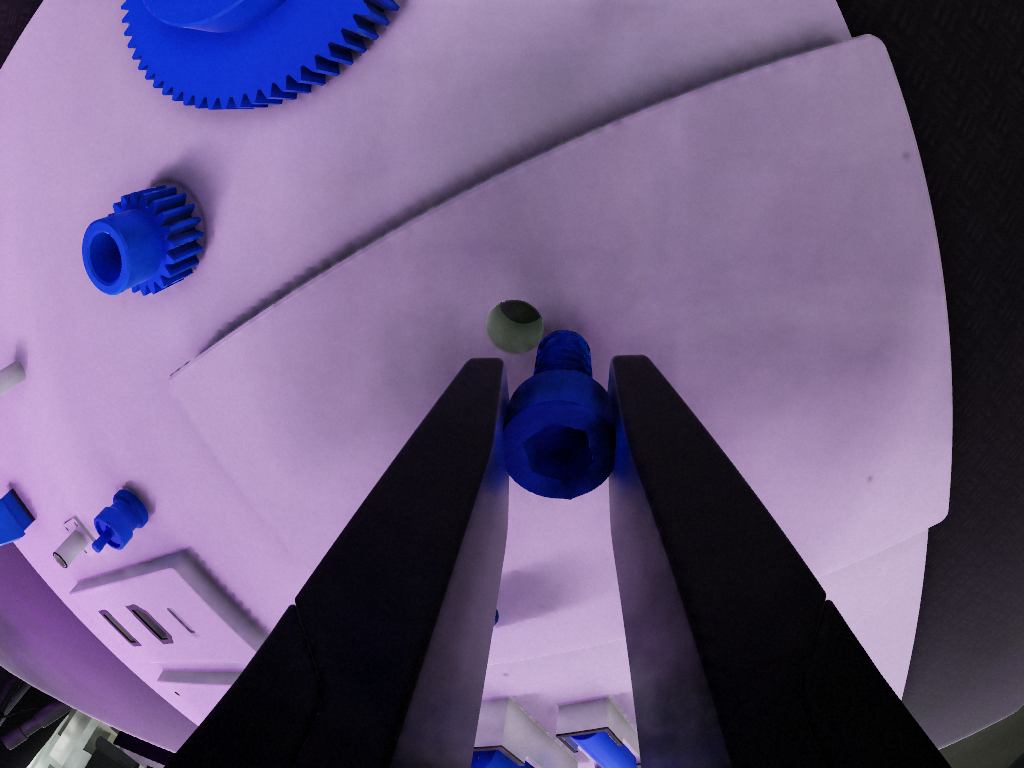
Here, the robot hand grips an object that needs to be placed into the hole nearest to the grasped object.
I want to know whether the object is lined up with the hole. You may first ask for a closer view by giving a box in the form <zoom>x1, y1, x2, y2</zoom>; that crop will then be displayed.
<zoom>430, 200, 680, 450</zoom>
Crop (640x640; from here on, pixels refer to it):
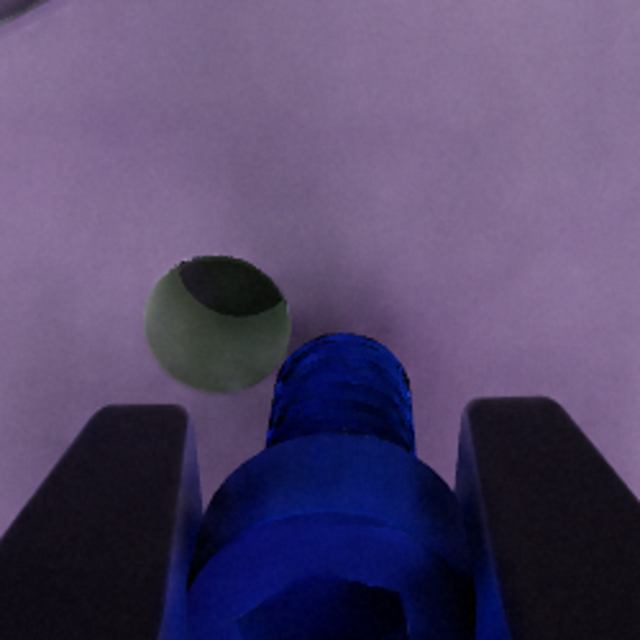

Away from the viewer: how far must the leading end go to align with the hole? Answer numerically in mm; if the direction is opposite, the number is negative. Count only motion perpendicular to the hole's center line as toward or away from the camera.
-1.7

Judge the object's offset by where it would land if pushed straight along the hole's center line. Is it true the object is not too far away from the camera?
No

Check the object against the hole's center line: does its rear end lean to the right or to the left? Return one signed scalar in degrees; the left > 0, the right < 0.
+0.4

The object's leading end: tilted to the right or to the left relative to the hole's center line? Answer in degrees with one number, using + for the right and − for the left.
+0.4
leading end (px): (342, 393)
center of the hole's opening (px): (216, 325)
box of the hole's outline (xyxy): [145, 257, 288, 391]
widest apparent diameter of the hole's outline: 145 px
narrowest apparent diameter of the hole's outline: 134 px
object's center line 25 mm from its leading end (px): (324, 614)
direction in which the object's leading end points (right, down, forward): [0.12, -0.44, 0.89]

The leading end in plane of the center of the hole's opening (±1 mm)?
no
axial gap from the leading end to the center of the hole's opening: 3.0 mm
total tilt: 0.7°
